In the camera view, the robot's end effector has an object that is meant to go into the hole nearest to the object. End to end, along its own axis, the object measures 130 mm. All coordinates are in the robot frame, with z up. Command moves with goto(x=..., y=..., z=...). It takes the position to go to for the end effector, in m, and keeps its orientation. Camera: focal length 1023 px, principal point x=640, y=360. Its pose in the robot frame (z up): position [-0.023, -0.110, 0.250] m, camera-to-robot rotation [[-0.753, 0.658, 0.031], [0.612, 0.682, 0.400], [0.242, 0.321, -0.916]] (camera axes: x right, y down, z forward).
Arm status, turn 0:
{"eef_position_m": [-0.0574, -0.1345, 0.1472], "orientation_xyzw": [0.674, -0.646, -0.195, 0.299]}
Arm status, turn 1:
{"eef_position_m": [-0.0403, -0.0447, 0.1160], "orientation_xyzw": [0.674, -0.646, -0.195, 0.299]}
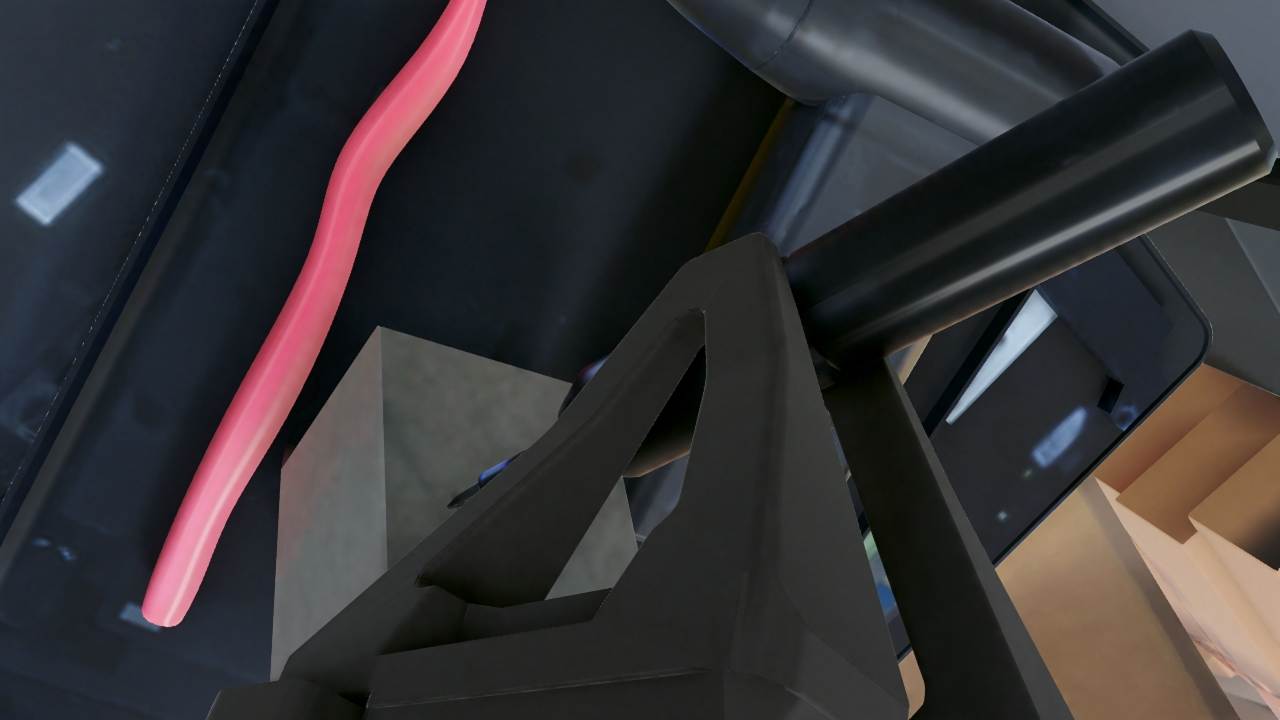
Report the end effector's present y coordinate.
-0.0447
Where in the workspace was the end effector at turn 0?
[-0.0574, -0.1345, 0.1472]
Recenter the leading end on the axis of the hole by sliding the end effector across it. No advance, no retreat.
goto(x=-0.0433, y=-0.0419, z=0.1122)
